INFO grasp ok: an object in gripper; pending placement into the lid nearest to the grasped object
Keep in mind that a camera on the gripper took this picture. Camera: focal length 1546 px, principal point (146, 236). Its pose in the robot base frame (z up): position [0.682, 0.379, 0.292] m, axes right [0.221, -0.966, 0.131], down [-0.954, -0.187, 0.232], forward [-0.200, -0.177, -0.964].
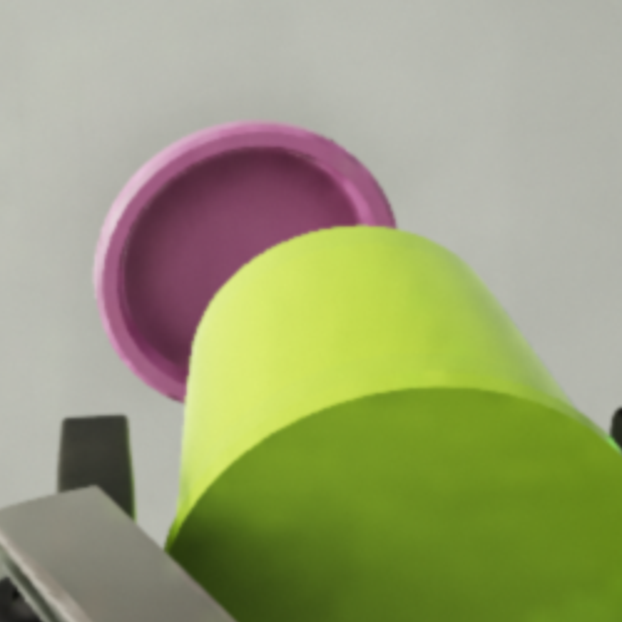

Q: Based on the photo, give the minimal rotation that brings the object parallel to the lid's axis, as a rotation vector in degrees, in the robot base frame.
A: [2, 11, 0]
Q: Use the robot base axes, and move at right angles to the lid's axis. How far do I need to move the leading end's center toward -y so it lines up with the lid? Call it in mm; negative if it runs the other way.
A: 3.0
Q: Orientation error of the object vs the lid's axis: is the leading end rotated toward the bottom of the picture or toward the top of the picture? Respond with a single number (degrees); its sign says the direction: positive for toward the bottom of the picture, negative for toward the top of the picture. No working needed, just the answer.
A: -10
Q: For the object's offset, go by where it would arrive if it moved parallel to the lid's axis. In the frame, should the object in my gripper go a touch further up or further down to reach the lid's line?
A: down
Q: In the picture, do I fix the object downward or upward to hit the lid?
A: Fix it downward in the picture.
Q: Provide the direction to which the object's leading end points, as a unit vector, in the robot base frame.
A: [0.19, -0.03, -0.98]
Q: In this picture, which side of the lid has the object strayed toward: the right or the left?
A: It has strayed toward the left.
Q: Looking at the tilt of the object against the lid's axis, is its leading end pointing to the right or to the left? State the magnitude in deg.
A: Right, 4 degrees
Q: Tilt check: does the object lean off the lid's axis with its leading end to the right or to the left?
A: Right
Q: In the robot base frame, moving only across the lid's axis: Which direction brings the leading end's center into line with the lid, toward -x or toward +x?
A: -x
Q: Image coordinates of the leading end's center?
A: (345, 355)
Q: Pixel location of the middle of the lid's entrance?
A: (249, 271)
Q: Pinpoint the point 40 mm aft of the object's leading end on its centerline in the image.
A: (417, 551)
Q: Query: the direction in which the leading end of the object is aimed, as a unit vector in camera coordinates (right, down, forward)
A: [-0.06, -0.40, 0.91]
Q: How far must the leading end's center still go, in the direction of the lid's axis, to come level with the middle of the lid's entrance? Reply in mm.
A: 66.1 mm
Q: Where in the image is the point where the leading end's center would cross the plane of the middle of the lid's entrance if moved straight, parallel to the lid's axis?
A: (241, 230)
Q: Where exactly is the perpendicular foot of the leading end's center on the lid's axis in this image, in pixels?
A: (355, 409)
